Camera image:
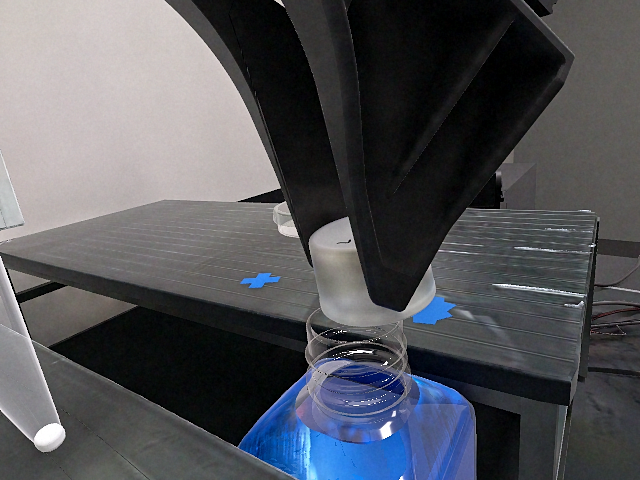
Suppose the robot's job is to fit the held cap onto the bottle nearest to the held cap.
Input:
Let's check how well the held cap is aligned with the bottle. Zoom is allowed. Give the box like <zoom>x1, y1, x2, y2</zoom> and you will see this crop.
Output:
<zoom>290, 170, 550, 430</zoom>
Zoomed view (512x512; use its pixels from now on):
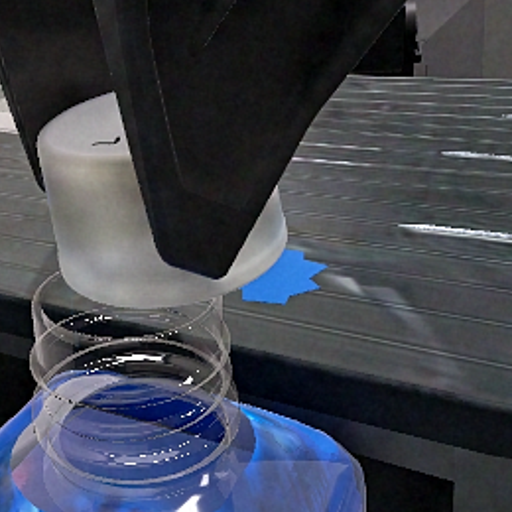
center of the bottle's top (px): (125,291)
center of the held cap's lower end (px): (171,246)
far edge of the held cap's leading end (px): (163,200)
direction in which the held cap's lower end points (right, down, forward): [0.21, 0.92, 0.32]
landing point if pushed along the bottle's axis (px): (173,276)
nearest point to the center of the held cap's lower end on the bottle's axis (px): (122,260)
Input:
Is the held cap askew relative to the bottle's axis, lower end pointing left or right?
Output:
right
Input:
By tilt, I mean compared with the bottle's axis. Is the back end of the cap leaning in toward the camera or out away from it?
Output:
toward
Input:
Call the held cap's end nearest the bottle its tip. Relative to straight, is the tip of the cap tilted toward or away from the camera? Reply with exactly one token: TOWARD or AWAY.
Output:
AWAY
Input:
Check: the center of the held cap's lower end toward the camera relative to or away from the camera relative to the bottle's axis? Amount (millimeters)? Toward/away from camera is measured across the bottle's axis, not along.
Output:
4.5 mm away
